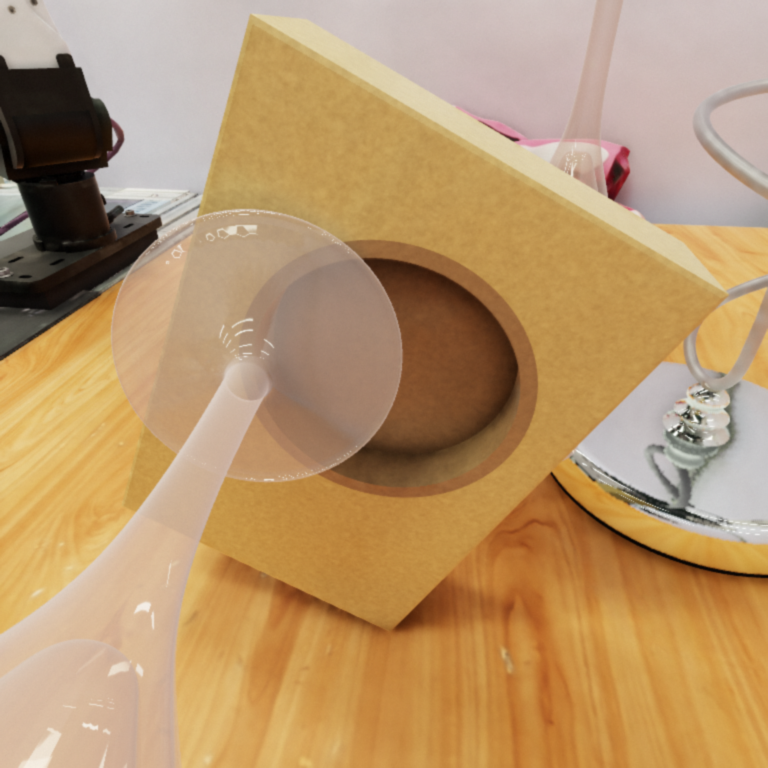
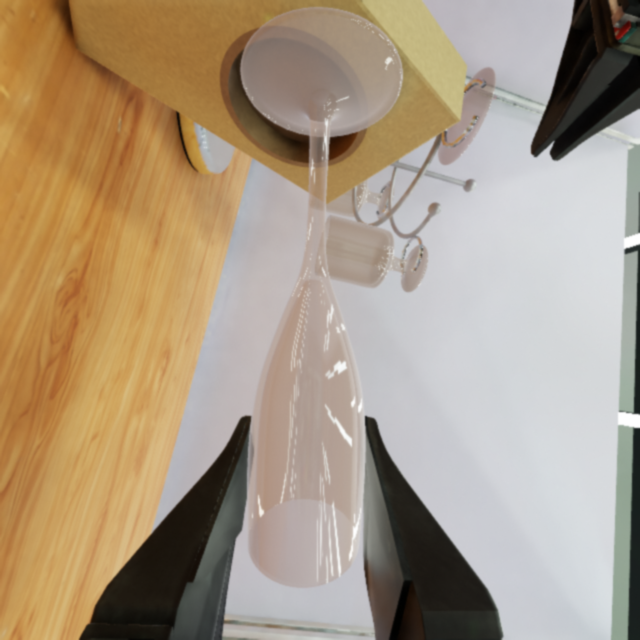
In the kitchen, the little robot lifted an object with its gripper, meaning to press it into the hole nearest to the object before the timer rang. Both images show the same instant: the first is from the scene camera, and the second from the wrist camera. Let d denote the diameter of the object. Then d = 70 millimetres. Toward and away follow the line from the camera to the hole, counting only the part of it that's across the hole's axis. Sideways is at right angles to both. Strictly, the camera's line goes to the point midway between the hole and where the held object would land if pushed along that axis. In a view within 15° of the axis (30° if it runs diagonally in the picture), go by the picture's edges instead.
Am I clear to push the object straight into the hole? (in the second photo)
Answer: Not yet. Tilt the object's tail end 12° left and 12° to the near side, pivoting on its leading end. Move the object 9.1 mm left and 29.6 mm to the far side. Then guide it straight in.

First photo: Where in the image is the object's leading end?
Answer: [260, 357]

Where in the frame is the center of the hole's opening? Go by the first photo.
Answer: [381, 388]

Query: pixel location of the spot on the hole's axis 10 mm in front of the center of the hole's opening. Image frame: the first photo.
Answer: [373, 410]

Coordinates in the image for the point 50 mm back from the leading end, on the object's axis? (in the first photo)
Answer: [203, 463]

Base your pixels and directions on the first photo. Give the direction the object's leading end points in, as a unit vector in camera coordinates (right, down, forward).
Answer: [-0.03, -0.38, 0.92]

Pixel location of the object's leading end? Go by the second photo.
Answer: [321, 85]

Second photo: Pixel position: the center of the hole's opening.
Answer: [295, 114]

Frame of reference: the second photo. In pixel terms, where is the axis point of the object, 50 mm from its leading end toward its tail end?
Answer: [317, 199]

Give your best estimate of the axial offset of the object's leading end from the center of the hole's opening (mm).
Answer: 9.6 mm

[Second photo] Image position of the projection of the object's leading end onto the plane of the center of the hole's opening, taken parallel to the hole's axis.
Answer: [325, 68]

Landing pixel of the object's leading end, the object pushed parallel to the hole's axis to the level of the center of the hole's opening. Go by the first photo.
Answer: [274, 339]
